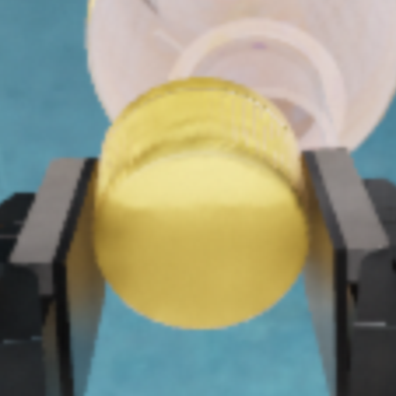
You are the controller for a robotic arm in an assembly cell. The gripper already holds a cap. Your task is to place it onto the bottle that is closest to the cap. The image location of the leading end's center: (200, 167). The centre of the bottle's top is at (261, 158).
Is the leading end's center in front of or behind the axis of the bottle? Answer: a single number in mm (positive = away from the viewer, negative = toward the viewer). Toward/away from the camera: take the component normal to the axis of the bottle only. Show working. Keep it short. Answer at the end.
Leading end at (200, 167), bottle at (261, 158)
Gap along the axis ≈ 7.3 mm
Pushed straight on, it lands at (200, 145)
Its miss has a component of 15.6 px toward the viewer
Scale that way ≈ 5.61 px/mm
Offset = 15.6 / 5.61 = 2.8 mm
Final answer: -2.8

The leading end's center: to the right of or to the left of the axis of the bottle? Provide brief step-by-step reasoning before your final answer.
Leading end at (200, 167), bottle at (261, 158)
Gap along the axis ≈ 7.3 mm
Pushed straight on, it lands at (200, 145)
Its miss has a component of 60.3 px to the left
Scale that way ≈ 6.25 px/mm
Offset = 60.3 / 6.25 = 9.6 mm
Final answer: Left

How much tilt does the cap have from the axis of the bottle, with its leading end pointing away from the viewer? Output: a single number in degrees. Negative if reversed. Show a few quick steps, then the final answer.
If it were straight, the cap would be seen about 28° from end-on
It's seen about 30° from end-on
Its back end leans 30 - 28 = 2° away from the viewer, so its leading end points toward the viewer
Final answer: -2

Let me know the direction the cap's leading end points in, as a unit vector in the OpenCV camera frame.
[-0.04, -0.33, 0.94]

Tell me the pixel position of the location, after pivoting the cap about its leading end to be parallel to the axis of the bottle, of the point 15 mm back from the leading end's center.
(199, 220)
